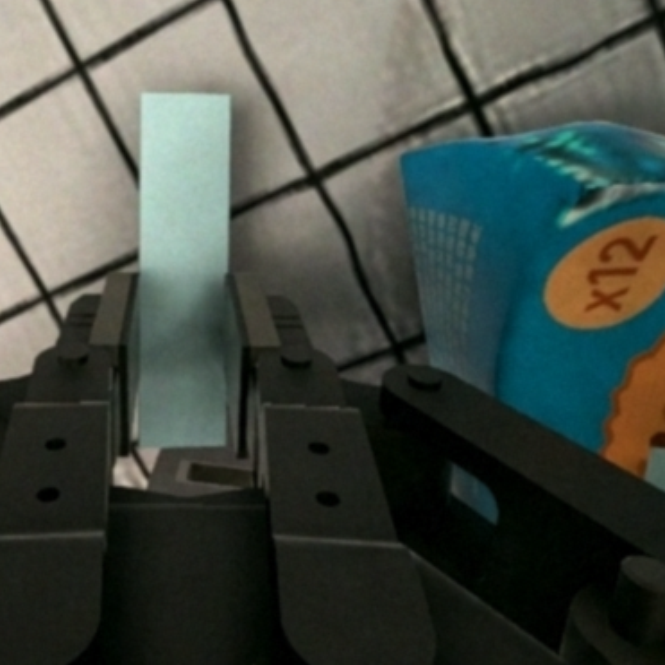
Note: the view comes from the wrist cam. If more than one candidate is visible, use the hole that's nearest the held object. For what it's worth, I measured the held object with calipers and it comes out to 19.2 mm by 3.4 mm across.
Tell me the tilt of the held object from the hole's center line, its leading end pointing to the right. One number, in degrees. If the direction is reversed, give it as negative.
+2

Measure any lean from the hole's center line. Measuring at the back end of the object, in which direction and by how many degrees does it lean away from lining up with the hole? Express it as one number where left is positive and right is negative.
+2°
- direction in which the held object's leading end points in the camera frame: [-0.01, 1.00, 0.08]

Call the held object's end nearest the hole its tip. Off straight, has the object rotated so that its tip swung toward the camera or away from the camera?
Toward the camera

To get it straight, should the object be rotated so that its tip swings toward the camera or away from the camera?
Away from the camera
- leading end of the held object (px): (181, 444)
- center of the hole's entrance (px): (239, 477)
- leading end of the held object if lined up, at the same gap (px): (240, 447)
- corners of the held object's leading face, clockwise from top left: (137, 442), (223, 440), (226, 445), (138, 448)
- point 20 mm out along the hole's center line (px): (243, 396)
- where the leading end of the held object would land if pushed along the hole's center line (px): (181, 475)

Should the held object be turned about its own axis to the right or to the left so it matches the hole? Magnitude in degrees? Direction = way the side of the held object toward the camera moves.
left, 16 degrees

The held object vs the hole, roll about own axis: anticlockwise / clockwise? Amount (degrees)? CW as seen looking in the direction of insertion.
anticlockwise, 16 degrees
